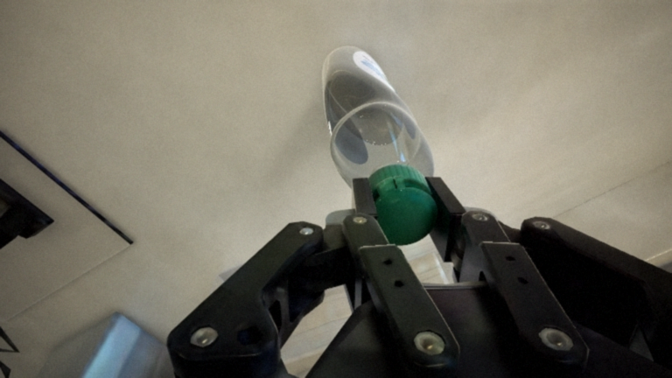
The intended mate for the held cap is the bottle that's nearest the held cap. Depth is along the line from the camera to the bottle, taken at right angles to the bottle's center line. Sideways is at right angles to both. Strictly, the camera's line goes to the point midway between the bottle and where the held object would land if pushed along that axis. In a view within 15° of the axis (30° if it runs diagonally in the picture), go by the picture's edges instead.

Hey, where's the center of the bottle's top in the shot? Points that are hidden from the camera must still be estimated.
(390, 182)
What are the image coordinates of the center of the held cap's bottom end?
(394, 192)
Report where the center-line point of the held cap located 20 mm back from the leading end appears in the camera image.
(403, 218)
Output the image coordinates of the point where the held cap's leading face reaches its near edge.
(385, 165)
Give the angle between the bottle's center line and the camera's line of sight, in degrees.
31°
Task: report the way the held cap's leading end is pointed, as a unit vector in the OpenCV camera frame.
[-0.04, -0.51, 0.86]
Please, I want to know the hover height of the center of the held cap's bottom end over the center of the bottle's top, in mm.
18.2 mm
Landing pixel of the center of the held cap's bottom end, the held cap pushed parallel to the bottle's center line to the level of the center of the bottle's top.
(388, 174)
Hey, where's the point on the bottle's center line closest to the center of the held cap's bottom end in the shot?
(397, 201)
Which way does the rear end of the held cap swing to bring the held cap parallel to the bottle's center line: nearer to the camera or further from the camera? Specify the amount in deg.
Nearer, 1°
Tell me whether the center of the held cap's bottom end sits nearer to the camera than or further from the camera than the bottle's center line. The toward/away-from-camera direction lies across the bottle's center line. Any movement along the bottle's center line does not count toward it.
Nearer
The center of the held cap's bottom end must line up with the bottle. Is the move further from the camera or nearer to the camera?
Further
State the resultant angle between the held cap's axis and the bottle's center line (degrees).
1°
